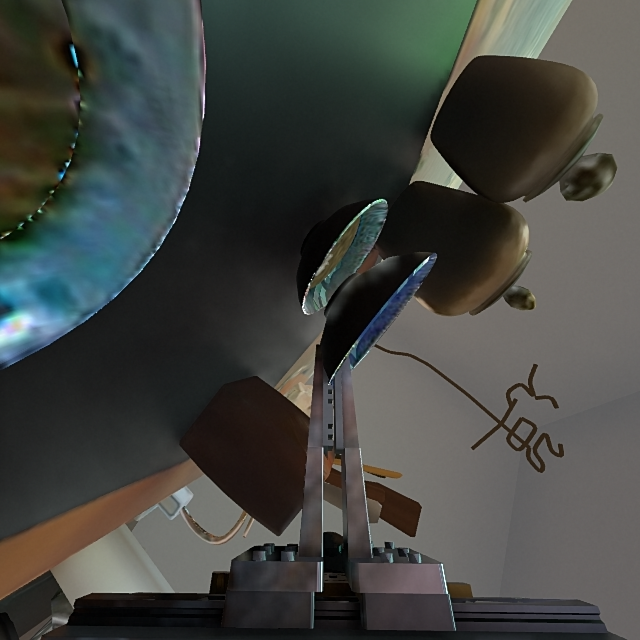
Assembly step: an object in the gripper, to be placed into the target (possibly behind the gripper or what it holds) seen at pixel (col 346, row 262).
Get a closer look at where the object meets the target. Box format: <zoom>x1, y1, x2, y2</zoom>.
<zoom>70, 140, 420, 490</zoom>
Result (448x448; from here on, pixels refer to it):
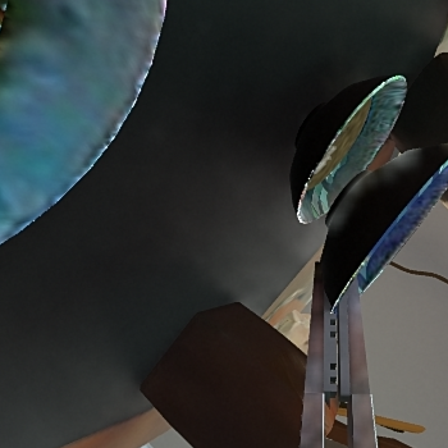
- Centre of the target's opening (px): (354,157)
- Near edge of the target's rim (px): (336,138)
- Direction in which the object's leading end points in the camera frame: [-0.75, -0.61, 0.27]
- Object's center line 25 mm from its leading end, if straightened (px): (396,235)
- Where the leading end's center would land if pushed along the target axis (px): (318,176)

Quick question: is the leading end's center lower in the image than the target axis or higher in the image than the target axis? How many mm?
Lower, 16.8 mm

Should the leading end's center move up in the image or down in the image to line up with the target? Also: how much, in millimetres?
Up, 16.8 mm

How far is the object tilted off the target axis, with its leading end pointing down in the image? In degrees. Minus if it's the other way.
0

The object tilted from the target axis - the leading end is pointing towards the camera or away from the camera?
Away

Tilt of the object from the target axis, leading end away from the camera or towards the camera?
Away

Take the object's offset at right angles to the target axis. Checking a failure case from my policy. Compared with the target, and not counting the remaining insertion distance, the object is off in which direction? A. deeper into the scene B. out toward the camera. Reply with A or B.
B
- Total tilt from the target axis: 4 deg
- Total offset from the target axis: 34.9 mm
